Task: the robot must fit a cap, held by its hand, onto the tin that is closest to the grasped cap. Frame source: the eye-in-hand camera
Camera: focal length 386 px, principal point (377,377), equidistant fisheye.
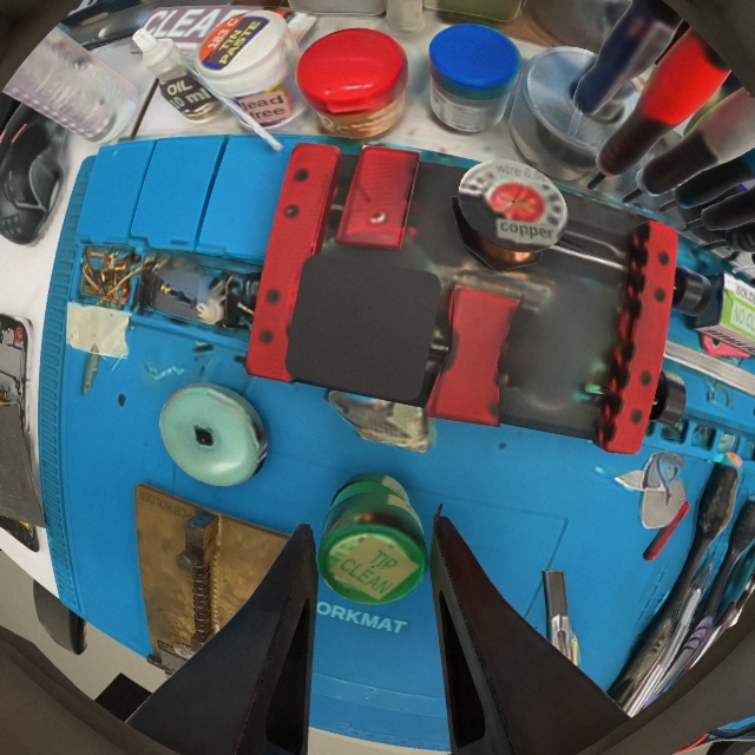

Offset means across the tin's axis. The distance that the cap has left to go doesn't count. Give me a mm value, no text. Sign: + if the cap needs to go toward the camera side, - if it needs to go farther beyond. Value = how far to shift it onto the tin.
-3.1

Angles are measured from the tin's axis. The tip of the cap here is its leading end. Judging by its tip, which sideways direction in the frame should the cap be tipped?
Right

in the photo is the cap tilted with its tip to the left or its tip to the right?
left

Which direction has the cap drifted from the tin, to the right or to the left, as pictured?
It has drifted to the right.

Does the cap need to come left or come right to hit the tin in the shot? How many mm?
Left, 3.1 mm

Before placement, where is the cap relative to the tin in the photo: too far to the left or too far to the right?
It's too far to the right.
